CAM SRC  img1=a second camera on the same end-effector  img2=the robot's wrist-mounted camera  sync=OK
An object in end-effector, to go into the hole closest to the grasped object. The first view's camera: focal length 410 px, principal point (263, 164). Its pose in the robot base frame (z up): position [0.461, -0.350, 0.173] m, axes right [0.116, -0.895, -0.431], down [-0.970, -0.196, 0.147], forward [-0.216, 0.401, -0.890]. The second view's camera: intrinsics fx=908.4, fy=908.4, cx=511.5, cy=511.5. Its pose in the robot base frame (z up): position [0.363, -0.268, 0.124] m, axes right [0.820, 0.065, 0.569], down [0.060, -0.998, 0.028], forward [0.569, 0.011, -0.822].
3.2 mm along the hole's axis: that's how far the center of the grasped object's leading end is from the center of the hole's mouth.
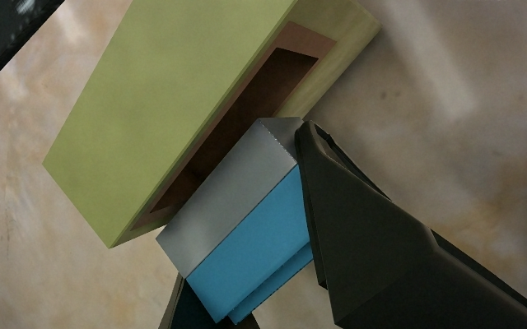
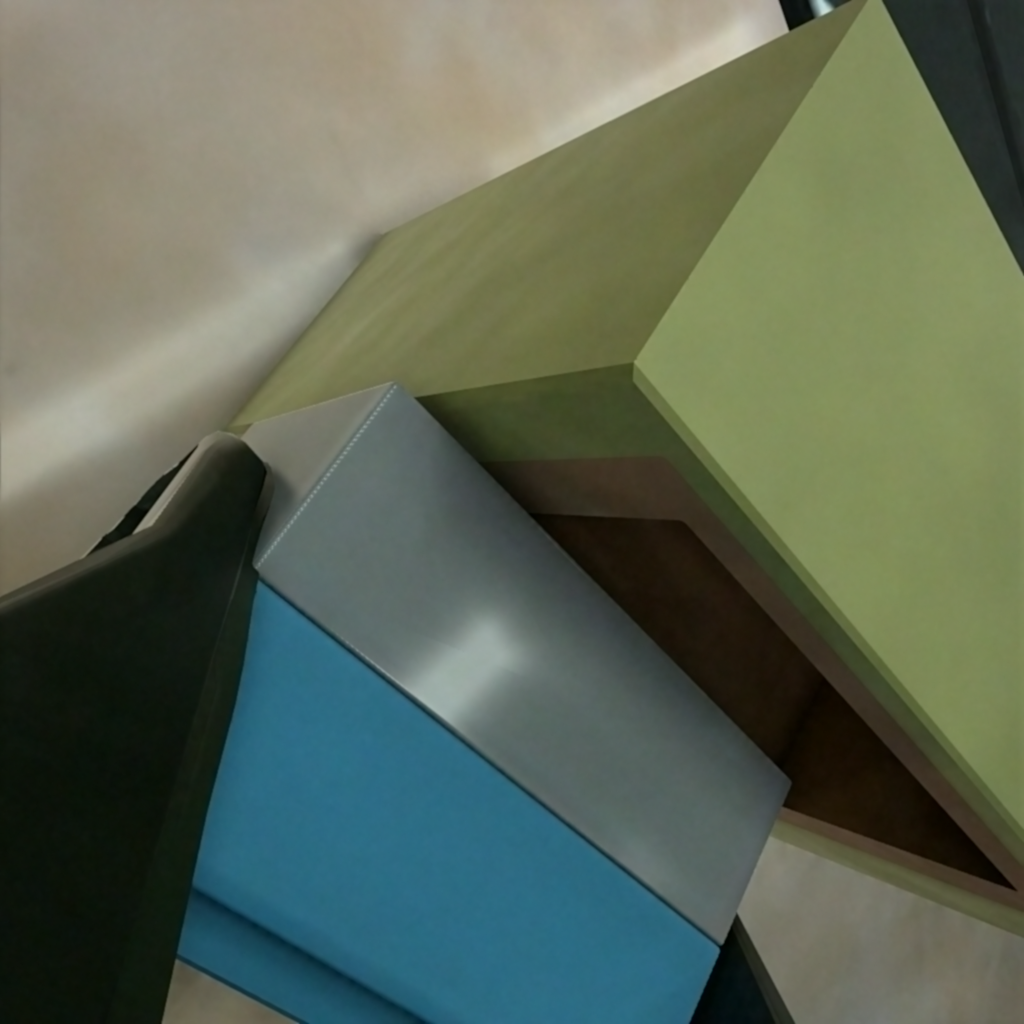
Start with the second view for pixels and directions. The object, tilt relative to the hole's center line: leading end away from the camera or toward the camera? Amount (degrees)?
away, 4°
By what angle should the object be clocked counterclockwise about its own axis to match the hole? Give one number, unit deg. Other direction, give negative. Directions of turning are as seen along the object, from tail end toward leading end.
-1
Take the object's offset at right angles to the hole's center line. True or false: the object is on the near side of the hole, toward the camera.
True
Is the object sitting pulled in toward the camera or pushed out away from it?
Pulled in toward the camera, 3.1 mm.
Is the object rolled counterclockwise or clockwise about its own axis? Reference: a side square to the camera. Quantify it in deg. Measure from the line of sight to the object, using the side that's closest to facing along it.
clockwise, 33°
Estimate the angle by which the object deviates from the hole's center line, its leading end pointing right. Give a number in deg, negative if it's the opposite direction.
-1
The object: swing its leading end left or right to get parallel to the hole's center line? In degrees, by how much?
right, 1°
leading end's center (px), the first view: (227, 177)
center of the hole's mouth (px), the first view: (235, 134)
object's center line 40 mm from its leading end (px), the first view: (296, 262)
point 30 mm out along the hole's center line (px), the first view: (298, 202)
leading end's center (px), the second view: (527, 603)
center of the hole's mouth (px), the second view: (736, 702)
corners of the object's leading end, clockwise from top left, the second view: (253, 421), (397, 378), (794, 782), (601, 733)
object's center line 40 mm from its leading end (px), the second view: (311, 956)
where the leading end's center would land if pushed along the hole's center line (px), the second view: (541, 580)
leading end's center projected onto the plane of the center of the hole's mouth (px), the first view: (221, 171)
